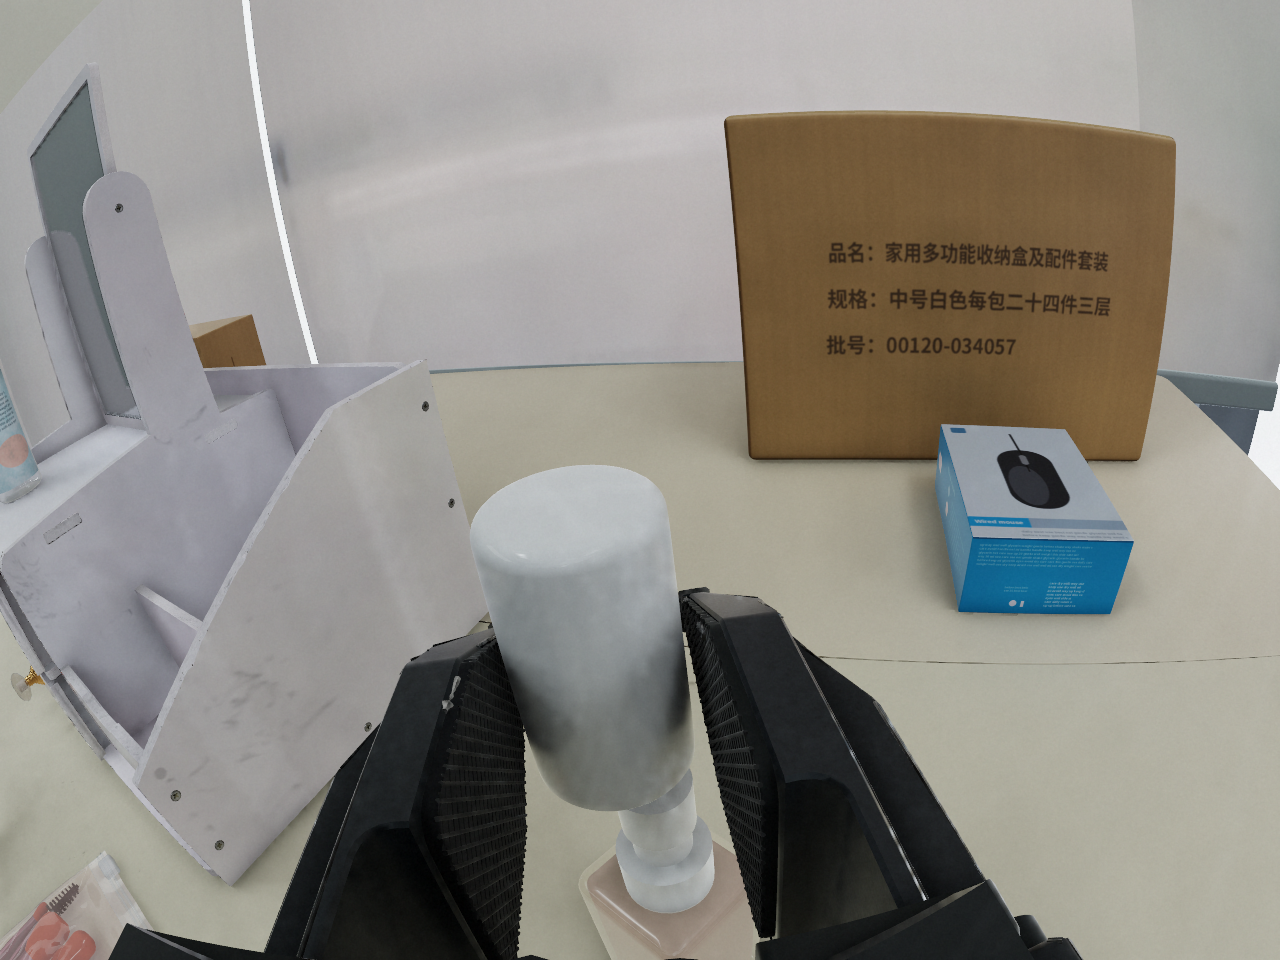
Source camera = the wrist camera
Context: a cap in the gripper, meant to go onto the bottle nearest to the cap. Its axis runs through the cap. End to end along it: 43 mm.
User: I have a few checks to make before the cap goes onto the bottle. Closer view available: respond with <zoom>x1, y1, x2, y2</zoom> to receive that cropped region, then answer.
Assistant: <zoom>250, 350, 860, 960</zoom>
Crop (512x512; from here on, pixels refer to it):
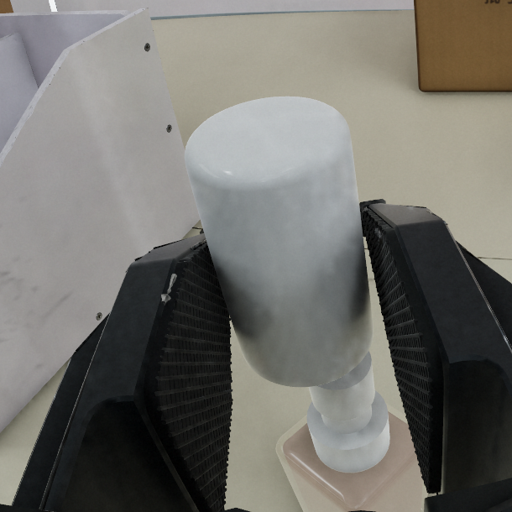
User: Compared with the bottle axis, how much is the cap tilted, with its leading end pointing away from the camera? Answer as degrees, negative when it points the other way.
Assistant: -1.4
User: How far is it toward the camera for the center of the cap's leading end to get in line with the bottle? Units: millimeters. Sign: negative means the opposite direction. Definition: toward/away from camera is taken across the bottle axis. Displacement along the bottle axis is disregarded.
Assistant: -6.0
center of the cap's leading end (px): (306, 334)
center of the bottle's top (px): (336, 359)
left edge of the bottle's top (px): (302, 366)
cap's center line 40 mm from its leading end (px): (266, 144)
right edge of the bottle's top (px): (370, 352)
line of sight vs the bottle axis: 36.3 degrees
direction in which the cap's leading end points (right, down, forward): [0.11, 0.89, 0.44]
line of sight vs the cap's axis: 40.8 degrees
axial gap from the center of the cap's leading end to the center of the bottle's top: 17.6 mm
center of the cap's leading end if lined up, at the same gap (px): (327, 306)
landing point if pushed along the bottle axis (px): (319, 386)
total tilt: 1.4 degrees
